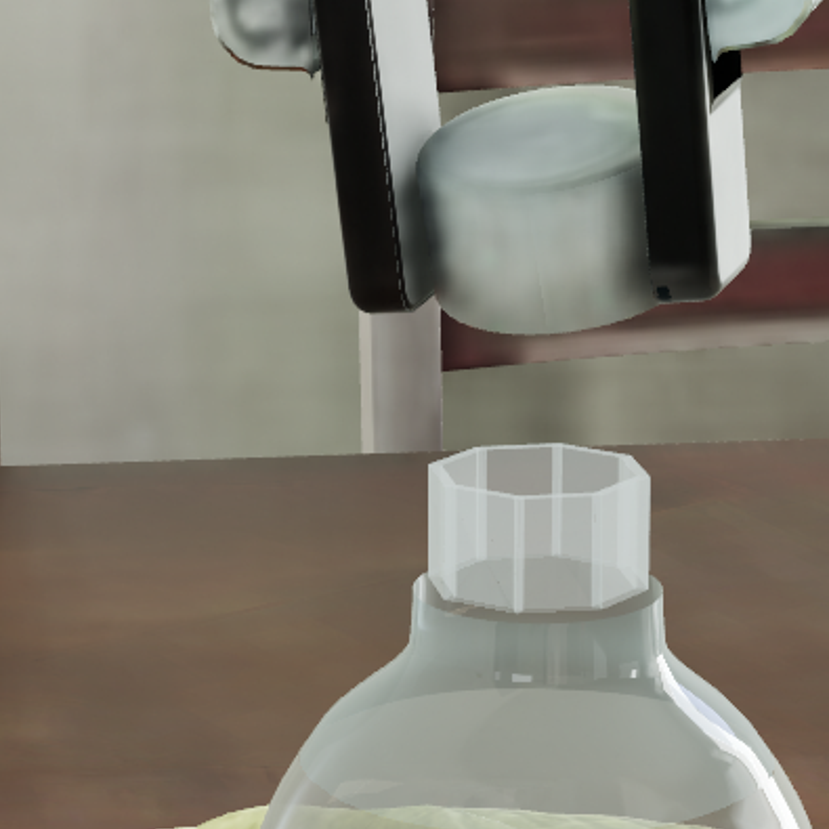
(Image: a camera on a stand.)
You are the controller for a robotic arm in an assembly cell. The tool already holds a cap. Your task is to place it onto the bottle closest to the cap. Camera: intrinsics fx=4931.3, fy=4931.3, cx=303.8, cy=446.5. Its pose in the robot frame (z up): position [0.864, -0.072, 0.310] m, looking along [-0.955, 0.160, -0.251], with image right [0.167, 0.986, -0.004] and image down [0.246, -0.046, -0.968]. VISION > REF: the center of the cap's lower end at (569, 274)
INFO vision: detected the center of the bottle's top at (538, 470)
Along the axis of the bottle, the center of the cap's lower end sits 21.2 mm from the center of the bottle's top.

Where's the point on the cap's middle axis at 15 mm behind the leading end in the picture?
(549, 150)
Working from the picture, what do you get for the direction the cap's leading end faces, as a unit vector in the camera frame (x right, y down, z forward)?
[0.17, 0.88, 0.44]
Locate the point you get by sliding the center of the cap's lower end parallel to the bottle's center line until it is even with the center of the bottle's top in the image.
(568, 461)
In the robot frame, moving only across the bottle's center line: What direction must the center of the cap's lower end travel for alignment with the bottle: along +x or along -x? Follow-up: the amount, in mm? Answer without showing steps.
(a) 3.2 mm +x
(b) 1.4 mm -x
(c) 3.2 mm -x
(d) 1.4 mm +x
a
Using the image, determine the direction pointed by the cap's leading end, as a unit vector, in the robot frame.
[-0.17, 0.20, -0.97]
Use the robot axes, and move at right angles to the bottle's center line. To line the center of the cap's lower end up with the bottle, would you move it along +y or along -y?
-y
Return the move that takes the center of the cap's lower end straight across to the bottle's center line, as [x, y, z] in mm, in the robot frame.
[3.2, -4.0, 0.0]
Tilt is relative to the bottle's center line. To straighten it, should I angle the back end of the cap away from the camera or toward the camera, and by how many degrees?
Away from the camera, 12 degrees
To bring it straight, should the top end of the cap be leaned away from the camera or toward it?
Lean it 12 degrees away from the camera.
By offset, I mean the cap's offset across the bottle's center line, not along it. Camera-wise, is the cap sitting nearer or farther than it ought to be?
farther
